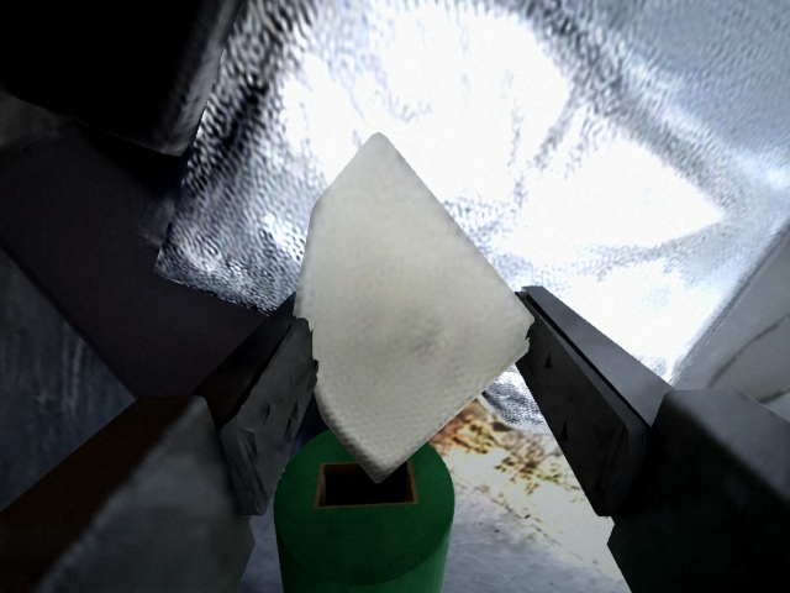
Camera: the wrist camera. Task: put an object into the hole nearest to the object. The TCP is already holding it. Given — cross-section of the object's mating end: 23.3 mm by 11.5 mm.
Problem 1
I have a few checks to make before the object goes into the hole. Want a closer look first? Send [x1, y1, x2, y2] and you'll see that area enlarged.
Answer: [40, 123, 510, 593]
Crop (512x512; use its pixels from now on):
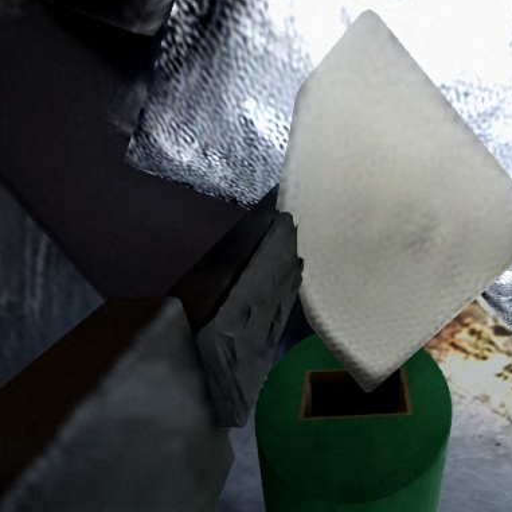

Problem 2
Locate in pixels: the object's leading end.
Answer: [370, 370]

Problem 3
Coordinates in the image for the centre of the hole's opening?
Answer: [356, 391]

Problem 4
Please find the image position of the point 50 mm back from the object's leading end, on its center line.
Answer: [378, 179]

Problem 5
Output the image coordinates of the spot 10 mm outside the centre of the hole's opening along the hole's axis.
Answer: [356, 360]

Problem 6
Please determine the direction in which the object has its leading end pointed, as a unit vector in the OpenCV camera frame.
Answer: [-0.05, 0.91, 0.40]

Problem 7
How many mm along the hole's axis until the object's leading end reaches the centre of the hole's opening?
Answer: 7.3 mm

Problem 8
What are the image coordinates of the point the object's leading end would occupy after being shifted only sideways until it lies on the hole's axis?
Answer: [356, 369]

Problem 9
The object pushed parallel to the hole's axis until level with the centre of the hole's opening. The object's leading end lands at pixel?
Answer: [369, 392]

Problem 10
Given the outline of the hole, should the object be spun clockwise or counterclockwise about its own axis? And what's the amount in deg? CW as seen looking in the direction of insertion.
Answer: counterclockwise, 7 deg

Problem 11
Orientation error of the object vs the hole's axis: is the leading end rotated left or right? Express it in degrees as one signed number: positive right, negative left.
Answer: 0

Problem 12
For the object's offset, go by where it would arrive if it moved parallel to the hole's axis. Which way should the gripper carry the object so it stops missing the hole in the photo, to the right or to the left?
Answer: It should carry it to the left.

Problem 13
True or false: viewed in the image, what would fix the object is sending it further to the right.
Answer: False

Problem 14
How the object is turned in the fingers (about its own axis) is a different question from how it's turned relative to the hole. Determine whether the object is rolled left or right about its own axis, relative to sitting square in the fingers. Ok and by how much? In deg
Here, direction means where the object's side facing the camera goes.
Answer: 0 deg

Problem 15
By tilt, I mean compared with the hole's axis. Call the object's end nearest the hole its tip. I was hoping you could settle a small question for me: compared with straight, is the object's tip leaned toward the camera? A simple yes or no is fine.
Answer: No

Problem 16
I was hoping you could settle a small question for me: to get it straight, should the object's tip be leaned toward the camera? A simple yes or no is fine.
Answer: Yes
